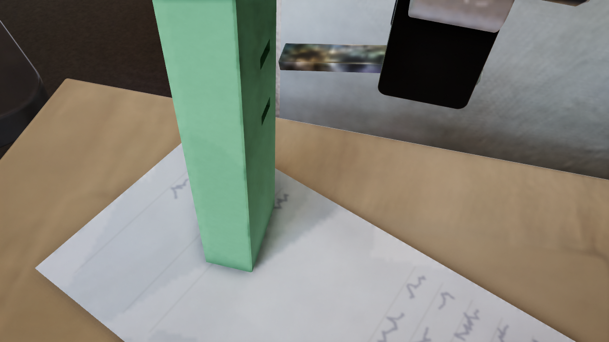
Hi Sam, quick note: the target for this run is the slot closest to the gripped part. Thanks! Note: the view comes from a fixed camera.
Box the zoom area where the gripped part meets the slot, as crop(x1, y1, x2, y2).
crop(250, 0, 410, 160)
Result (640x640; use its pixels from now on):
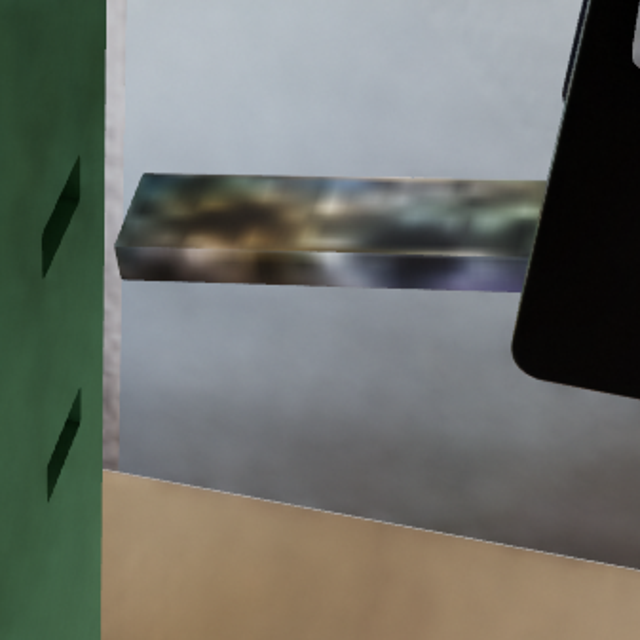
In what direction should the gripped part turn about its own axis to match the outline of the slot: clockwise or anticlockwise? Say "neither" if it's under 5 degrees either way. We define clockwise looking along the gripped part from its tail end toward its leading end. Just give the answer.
neither
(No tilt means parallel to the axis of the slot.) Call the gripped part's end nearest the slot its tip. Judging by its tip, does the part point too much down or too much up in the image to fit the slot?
down
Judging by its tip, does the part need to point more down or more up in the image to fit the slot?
up
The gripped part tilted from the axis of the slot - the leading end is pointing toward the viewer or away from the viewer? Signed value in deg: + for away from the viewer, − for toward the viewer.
7
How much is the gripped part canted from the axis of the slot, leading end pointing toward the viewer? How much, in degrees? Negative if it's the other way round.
-7
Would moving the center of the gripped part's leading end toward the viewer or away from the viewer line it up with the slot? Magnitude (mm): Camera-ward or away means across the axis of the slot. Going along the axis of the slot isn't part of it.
5.7 mm toward
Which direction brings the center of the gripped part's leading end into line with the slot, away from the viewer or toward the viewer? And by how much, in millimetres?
5.7 mm toward
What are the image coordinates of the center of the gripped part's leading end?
(131, 225)
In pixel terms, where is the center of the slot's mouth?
(61, 216)
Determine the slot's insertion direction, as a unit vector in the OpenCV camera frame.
[-0.97, -0.21, 0.10]
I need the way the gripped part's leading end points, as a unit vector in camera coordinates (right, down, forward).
[-0.97, -0.08, 0.25]
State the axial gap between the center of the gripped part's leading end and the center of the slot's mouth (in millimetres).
3.8
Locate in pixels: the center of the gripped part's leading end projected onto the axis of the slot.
(115, 226)
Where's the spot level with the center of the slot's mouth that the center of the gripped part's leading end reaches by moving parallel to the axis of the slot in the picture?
(79, 216)
